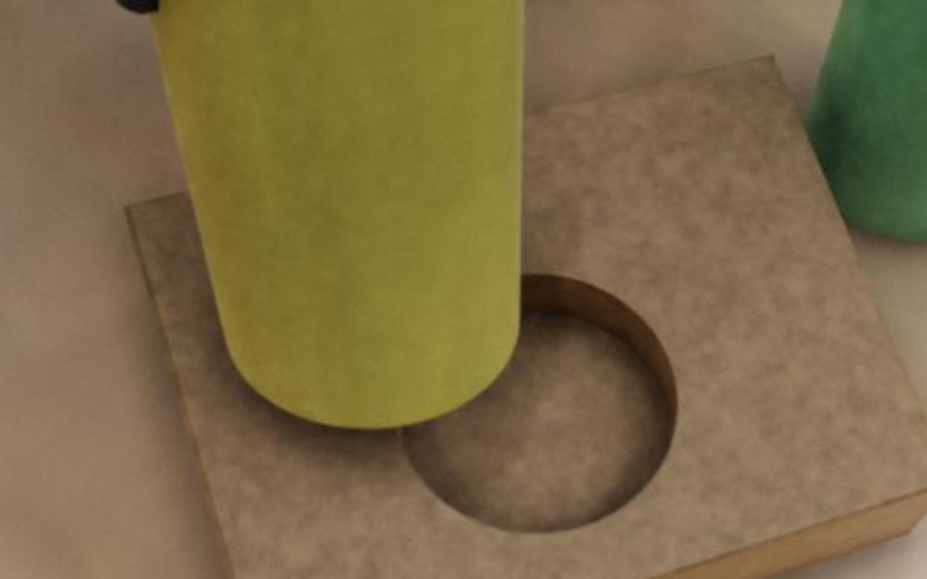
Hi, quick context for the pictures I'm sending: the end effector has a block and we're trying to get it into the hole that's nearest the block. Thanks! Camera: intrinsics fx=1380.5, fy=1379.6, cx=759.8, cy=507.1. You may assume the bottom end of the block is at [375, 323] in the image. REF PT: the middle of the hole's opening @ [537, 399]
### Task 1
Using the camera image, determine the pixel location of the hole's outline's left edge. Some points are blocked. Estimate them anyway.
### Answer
[394, 416]
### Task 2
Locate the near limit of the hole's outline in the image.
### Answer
[558, 533]
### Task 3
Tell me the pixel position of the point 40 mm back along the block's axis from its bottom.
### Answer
[347, 75]
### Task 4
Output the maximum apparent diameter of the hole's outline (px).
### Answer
284 px
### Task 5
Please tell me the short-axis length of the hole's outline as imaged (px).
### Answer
258 px
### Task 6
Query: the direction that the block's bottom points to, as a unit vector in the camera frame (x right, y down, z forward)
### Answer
[-0.14, 0.58, 0.80]
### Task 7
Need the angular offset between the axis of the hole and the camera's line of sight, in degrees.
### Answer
22°
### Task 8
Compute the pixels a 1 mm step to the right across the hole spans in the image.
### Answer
7.2
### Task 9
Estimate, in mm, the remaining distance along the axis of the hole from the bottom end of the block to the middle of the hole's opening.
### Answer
8.2 mm
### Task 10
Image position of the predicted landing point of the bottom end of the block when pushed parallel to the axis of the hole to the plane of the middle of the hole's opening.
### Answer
[382, 347]
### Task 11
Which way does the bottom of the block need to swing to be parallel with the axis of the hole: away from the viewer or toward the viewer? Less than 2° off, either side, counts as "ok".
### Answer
Away
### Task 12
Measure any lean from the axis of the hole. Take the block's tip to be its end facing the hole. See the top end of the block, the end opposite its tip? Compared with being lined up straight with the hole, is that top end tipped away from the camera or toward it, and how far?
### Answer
Away from the camera, 18 degrees.
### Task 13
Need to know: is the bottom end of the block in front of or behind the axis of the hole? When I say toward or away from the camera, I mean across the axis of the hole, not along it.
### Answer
Behind
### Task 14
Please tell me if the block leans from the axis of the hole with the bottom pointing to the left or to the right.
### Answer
Left
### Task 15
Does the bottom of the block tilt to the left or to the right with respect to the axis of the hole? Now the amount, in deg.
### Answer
Left, 3°
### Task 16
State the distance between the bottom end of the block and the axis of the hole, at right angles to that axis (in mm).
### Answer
22.8 mm
